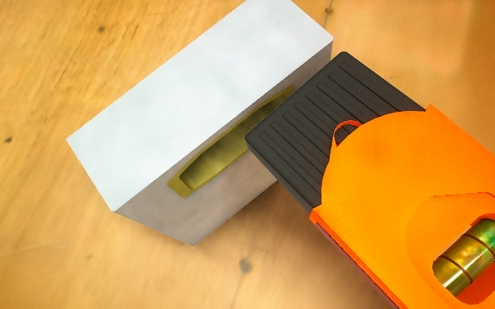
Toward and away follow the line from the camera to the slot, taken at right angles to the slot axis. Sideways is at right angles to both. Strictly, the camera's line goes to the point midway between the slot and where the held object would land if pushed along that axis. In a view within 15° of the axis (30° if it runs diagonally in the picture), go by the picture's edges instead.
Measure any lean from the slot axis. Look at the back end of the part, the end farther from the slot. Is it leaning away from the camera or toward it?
Away

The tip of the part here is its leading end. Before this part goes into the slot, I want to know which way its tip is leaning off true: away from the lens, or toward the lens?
Toward the lens

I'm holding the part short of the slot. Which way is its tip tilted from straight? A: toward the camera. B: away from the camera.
A

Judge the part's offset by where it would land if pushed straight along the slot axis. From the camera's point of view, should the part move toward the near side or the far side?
Toward the far side.

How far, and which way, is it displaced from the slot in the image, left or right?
22.9 mm right

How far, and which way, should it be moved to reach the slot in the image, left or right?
22.9 mm left

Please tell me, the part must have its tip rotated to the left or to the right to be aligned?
To the right.

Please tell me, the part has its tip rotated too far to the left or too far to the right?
Too far to the left.

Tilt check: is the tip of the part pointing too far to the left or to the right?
left
